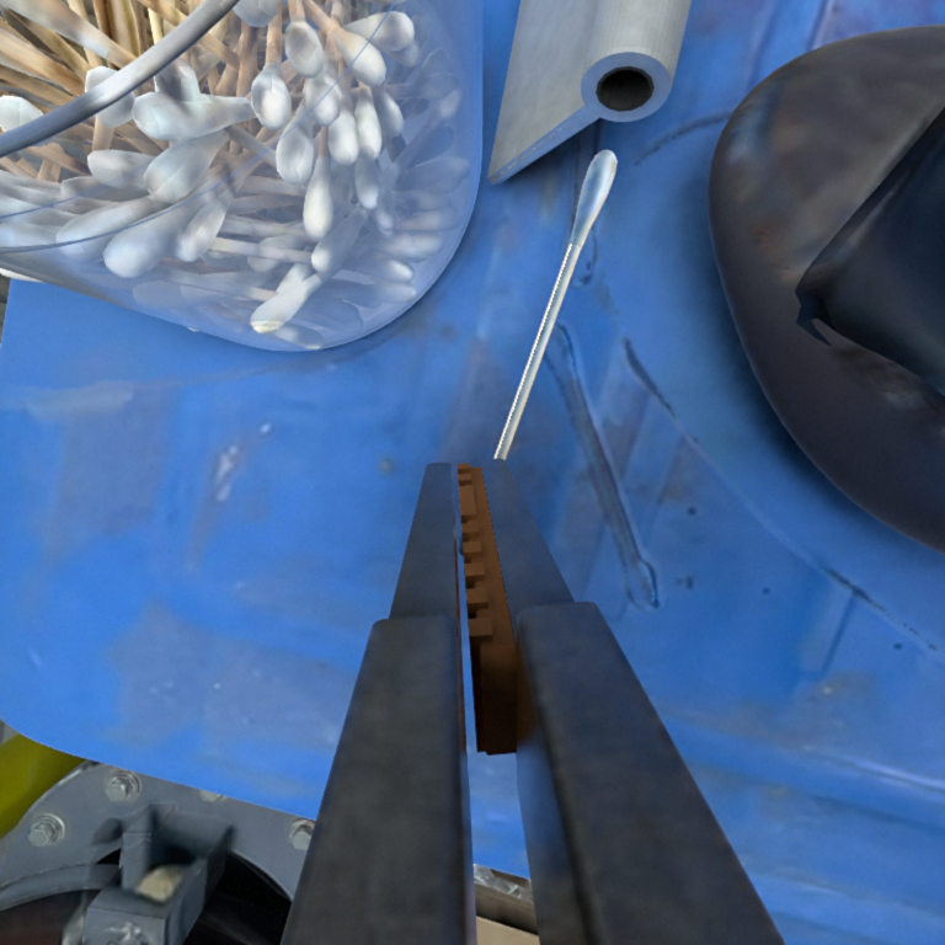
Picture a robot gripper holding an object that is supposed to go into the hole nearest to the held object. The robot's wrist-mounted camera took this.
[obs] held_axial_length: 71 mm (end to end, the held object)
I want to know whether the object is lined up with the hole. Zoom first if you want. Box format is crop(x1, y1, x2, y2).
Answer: crop(430, 0, 830, 400)
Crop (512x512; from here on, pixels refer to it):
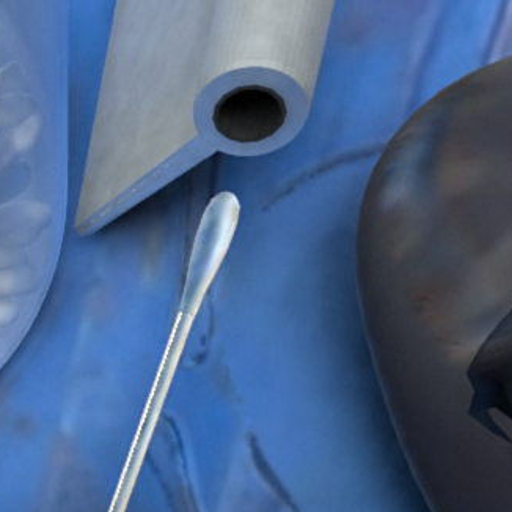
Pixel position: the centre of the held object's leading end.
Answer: (228, 196)
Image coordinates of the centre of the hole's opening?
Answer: (248, 115)
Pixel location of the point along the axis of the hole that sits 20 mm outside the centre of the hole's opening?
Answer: (209, 294)
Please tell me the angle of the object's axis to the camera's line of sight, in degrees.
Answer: 59
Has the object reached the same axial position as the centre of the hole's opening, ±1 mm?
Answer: No
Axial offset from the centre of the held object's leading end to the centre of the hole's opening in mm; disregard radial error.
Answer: 5.9 mm
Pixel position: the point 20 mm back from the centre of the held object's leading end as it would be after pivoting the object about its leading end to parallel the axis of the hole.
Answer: (193, 359)
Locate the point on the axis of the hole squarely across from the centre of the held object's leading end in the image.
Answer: (237, 169)
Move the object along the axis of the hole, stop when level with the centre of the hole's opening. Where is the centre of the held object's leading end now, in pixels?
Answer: (239, 146)
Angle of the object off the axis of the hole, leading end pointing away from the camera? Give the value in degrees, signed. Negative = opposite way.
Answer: 0
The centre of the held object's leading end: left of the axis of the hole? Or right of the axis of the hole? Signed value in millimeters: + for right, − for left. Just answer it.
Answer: -0.3
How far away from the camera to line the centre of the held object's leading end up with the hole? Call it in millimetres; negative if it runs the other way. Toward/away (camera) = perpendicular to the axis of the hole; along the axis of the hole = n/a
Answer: -4.9
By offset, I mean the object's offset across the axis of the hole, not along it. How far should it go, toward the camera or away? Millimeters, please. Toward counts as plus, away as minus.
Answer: +4.9 mm
